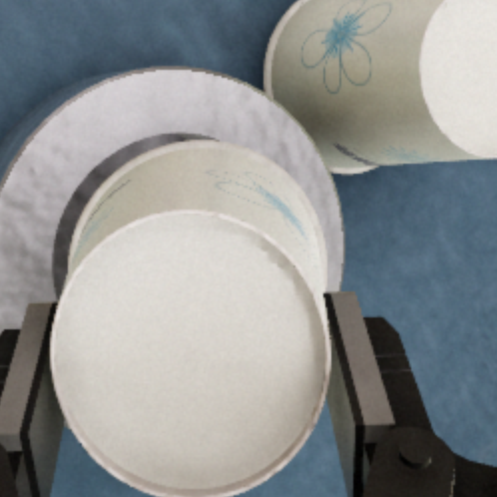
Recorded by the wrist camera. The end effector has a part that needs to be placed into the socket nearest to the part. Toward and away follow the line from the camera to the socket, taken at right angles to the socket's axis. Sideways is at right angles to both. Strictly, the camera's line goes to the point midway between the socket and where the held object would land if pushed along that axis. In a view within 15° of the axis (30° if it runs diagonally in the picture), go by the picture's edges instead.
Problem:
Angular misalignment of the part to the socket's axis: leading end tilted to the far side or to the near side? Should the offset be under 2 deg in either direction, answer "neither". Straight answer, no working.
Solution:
far side
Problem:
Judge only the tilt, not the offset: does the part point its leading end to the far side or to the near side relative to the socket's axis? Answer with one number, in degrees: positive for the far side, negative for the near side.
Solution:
19
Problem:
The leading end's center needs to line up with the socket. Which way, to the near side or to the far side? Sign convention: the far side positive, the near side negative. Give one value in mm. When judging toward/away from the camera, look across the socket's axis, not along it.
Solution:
-1.6
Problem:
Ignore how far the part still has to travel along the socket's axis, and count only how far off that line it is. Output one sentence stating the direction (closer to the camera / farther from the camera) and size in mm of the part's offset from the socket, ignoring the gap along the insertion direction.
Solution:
The part is 1.6 mm farther from the camera.
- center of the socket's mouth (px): [176, 257]
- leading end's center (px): [200, 272]
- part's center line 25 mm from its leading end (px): [199, 290]
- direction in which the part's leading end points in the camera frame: [0.06, 0.05, 1.00]
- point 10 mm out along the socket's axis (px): [187, 263]
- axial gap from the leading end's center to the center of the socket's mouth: 17.8 mm
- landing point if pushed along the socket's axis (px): [180, 261]
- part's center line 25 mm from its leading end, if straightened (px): [234, 291]
